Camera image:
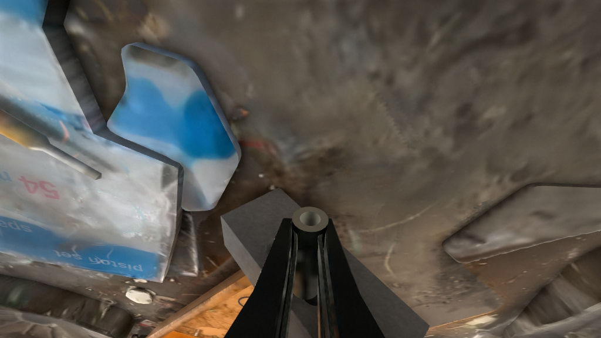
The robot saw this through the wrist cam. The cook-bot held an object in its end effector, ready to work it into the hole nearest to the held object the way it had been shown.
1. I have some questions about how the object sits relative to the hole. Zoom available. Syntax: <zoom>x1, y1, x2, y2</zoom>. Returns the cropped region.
<zoom>260, 168, 430, 338</zoom>
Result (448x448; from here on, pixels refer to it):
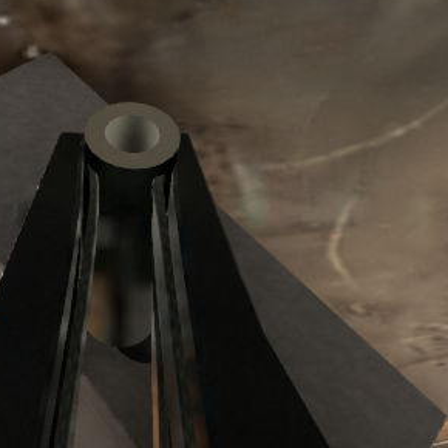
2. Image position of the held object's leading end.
(119, 308)
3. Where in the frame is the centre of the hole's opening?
(143, 324)
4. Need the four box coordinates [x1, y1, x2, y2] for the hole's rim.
[108, 288, 179, 363]
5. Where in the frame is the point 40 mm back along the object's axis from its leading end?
(131, 143)
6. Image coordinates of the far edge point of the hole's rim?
(153, 290)
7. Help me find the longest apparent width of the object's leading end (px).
78 px
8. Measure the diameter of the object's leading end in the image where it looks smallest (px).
72 px
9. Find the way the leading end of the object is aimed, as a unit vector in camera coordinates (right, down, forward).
[-0.03, 0.86, 0.51]
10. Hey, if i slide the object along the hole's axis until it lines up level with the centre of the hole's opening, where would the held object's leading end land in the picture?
(109, 343)
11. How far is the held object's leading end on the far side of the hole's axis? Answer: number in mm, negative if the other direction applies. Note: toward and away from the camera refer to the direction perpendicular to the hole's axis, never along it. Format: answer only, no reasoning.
-6.1
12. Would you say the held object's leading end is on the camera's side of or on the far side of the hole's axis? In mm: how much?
camera's side, 6.1 mm
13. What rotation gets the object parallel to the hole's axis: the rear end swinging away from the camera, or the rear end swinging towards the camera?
towards
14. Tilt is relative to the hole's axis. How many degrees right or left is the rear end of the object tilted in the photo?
6.9° left.
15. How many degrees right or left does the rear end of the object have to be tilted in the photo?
6.9° right.
